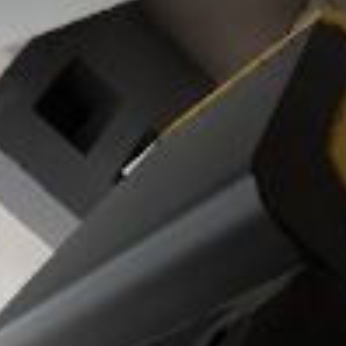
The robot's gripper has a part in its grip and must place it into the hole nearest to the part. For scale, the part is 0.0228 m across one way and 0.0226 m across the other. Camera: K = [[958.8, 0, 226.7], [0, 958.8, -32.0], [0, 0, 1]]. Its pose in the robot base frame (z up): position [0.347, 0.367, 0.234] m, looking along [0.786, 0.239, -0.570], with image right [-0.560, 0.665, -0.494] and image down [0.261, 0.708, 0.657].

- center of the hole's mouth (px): [156, 175]
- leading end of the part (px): [167, 174]
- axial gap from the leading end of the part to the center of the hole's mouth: 8.3 mm
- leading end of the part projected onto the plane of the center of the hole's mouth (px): [155, 176]

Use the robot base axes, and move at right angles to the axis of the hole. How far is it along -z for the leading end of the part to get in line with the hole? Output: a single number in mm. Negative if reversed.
0.4

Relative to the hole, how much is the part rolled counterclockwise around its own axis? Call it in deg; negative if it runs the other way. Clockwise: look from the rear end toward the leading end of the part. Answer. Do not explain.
-10

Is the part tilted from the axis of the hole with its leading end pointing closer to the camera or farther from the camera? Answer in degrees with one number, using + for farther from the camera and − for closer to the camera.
20

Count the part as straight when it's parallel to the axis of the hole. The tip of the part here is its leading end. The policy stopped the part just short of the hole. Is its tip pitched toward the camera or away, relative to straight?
Its tip is pitched away from the camera.

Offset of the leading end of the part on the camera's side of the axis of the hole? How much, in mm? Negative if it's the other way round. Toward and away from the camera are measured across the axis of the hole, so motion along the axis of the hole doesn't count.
0.4

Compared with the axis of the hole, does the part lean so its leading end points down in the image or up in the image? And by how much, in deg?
3° up

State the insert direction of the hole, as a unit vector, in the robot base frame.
[1.00, 0.00, 0.00]

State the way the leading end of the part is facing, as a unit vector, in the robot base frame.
[0.94, 0.19, -0.29]
